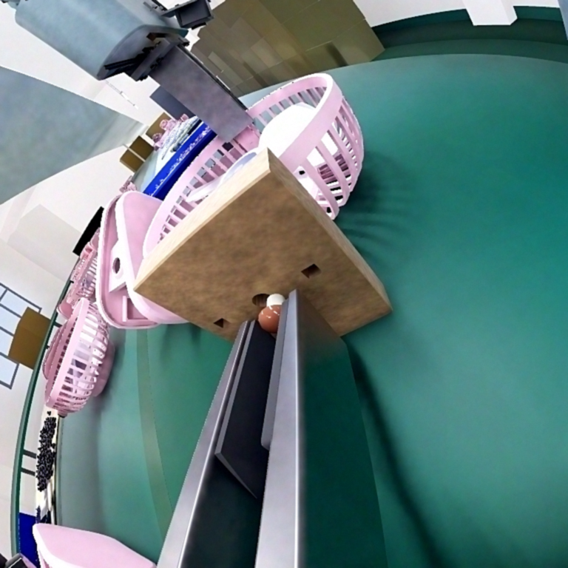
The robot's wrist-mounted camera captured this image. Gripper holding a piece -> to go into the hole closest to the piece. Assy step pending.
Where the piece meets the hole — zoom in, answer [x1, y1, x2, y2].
[230, 260, 330, 360]
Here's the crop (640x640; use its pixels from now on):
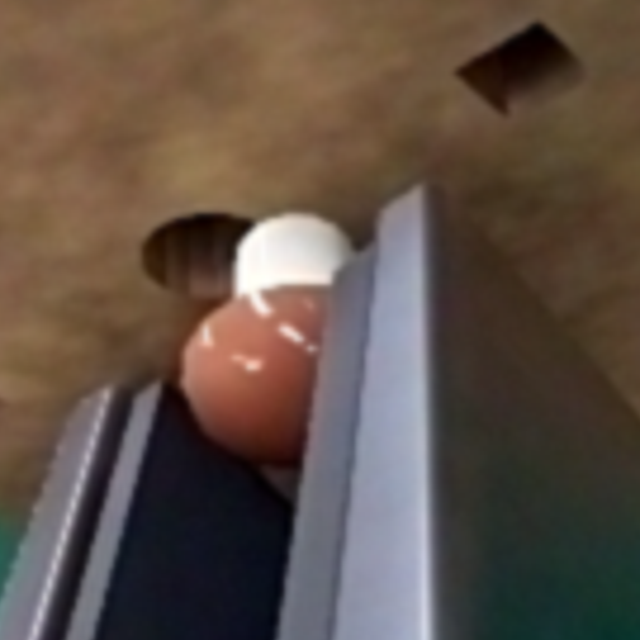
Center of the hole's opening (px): (208, 256)
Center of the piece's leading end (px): (295, 261)
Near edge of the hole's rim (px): (204, 212)
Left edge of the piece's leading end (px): (235, 264)
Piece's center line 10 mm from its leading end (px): (301, 385)
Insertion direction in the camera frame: [-0.09, -0.75, 0.66]
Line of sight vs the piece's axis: 40 degrees
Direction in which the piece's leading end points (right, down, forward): [-0.05, -0.60, 0.80]
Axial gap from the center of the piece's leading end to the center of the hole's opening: 0.9 mm
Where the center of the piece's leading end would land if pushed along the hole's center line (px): (294, 249)

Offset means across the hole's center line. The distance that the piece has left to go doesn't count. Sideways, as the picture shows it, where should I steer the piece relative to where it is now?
Further left

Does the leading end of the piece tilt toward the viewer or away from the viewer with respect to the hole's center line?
Away

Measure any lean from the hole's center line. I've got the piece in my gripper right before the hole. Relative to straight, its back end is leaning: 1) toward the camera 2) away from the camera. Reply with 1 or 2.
1

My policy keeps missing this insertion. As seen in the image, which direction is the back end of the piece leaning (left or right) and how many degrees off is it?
Left, 2 degrees

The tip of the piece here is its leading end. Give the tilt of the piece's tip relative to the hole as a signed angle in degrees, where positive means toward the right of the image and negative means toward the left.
+2°
